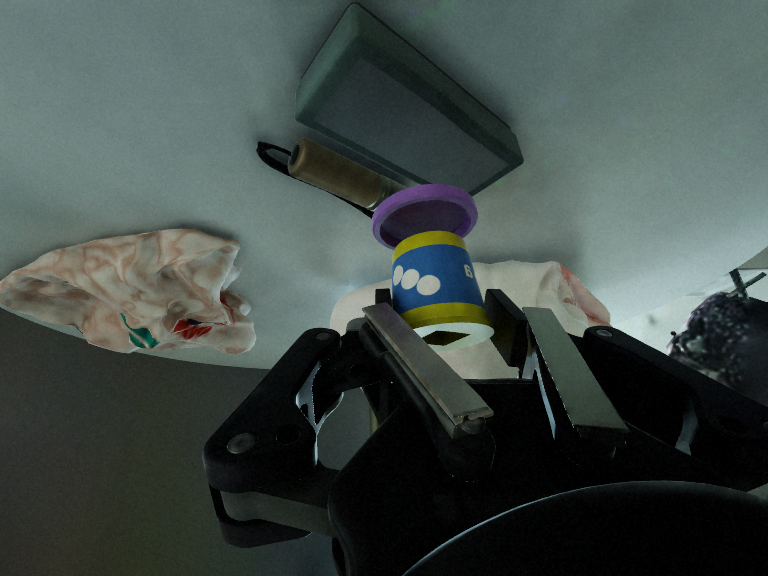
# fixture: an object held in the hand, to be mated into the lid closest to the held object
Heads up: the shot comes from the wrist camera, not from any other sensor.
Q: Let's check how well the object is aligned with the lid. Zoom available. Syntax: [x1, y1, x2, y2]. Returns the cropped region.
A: [300, 170, 550, 420]
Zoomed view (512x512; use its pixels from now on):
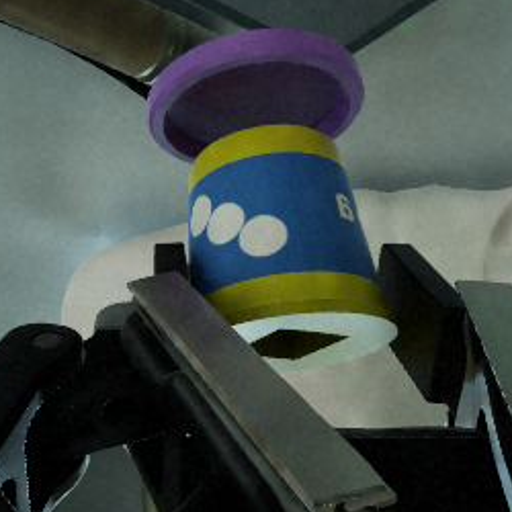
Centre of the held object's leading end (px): [263, 165]
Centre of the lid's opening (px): [255, 119]
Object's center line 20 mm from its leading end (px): [273, 237]
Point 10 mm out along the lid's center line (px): [259, 155]
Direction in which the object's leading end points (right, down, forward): [-0.06, -0.91, 0.42]
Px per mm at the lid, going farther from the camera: 2.2
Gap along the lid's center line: 5.7 mm
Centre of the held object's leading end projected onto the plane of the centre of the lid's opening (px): [261, 145]
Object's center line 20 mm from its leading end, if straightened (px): [272, 238]
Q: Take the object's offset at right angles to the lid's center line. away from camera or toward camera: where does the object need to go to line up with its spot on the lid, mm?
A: toward camera, 13.2 mm
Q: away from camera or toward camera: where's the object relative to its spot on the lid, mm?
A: away from camera, 13.2 mm
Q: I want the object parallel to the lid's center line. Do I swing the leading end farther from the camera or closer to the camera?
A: Closer
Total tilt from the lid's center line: 2°
